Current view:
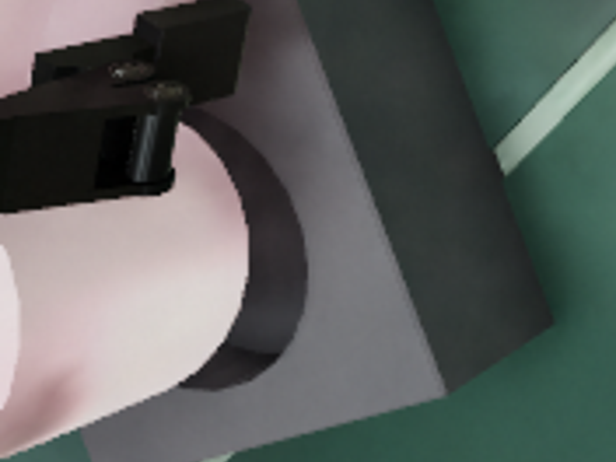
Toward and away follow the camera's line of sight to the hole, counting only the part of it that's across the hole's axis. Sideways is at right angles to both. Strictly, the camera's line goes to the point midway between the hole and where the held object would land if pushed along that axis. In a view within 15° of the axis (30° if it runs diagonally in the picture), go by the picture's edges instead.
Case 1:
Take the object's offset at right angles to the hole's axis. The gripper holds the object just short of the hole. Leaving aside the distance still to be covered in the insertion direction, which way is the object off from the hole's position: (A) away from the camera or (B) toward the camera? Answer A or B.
A
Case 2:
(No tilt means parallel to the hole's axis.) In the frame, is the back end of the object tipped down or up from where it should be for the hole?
up
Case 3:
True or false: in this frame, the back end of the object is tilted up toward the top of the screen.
True
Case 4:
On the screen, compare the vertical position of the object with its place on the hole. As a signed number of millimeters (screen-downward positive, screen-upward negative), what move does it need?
+4.5 mm
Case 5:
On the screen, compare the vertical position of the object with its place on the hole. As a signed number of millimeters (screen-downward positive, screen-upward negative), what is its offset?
-4.5 mm
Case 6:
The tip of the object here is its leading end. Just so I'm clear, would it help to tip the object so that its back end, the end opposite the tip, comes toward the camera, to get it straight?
No
